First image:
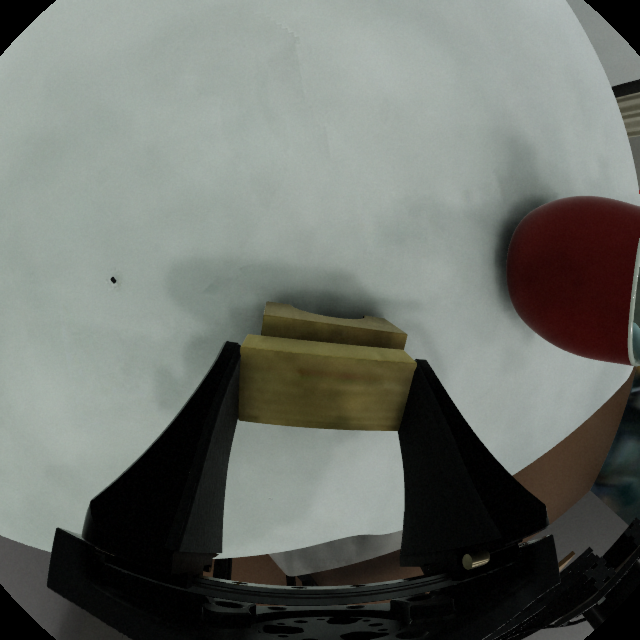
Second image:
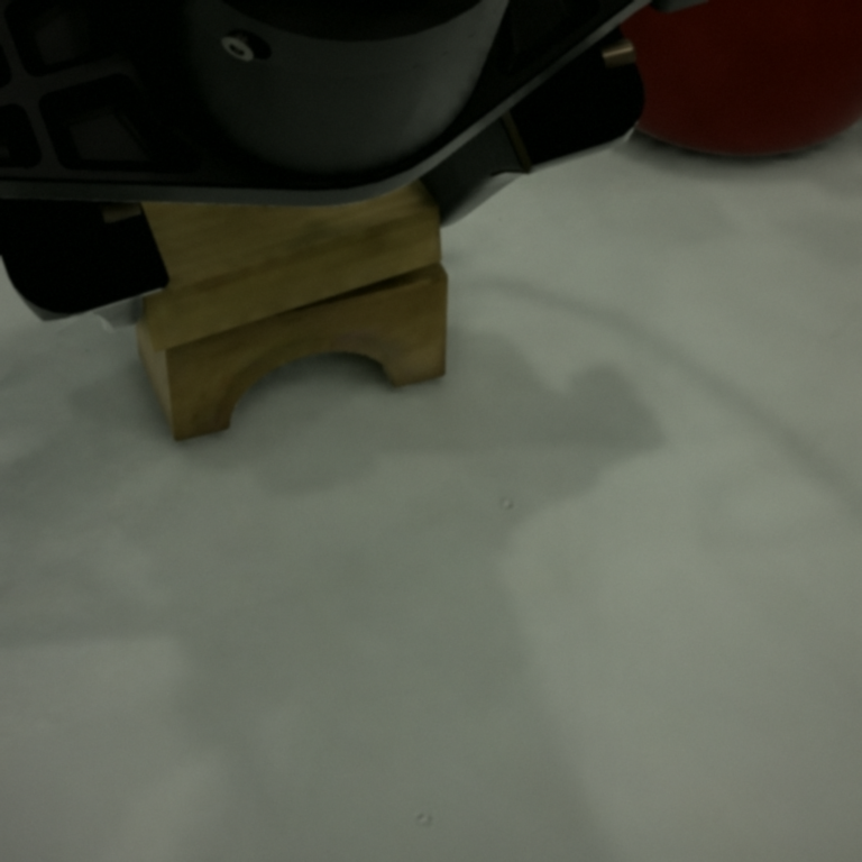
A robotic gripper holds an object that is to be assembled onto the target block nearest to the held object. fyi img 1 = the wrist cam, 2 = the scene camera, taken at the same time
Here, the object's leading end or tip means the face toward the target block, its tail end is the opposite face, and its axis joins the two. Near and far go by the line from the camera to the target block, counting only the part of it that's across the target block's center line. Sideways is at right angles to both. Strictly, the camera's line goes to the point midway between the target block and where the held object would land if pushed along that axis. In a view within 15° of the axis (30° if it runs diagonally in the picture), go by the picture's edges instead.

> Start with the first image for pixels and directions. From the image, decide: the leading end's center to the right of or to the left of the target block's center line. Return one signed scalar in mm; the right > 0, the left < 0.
-6

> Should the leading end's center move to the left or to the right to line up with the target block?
Right

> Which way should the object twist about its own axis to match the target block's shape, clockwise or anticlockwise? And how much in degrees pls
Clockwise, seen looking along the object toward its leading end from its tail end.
Clockwise, 3°

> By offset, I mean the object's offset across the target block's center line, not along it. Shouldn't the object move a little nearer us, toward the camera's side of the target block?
Yes

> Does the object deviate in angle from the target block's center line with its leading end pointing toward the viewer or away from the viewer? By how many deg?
Away, 2°

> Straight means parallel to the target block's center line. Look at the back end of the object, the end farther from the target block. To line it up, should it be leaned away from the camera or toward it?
Away

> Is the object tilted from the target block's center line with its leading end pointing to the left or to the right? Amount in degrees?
Right, 3°

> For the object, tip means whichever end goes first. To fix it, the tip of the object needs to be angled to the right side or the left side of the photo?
It needs to be angled to the left side.
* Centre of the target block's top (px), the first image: (333, 359)
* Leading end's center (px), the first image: (323, 377)
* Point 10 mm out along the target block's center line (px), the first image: (338, 370)
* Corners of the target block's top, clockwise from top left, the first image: (262, 313), (409, 333), (391, 396), (254, 384)
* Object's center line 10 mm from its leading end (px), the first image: (325, 389)
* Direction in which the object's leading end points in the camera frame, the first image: [-0.08, -0.24, 0.97]
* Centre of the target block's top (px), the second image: (287, 263)
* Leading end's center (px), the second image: (275, 264)
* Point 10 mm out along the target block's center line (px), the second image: (285, 224)
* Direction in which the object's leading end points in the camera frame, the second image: [0.05, 0.70, 0.71]
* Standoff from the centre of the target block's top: 5 mm
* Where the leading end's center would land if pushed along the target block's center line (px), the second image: (276, 284)
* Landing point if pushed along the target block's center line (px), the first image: (321, 371)

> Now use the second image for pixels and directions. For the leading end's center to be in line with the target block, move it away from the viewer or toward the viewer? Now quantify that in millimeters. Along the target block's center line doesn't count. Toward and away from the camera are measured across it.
Away, 7 mm

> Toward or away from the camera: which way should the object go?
Away from the camera

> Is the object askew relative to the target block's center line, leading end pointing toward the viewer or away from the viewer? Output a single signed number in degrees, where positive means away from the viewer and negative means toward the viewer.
1

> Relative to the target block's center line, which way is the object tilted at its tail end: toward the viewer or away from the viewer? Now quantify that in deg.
Toward, 1°

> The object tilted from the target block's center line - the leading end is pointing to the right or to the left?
Right

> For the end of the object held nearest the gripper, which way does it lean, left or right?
left
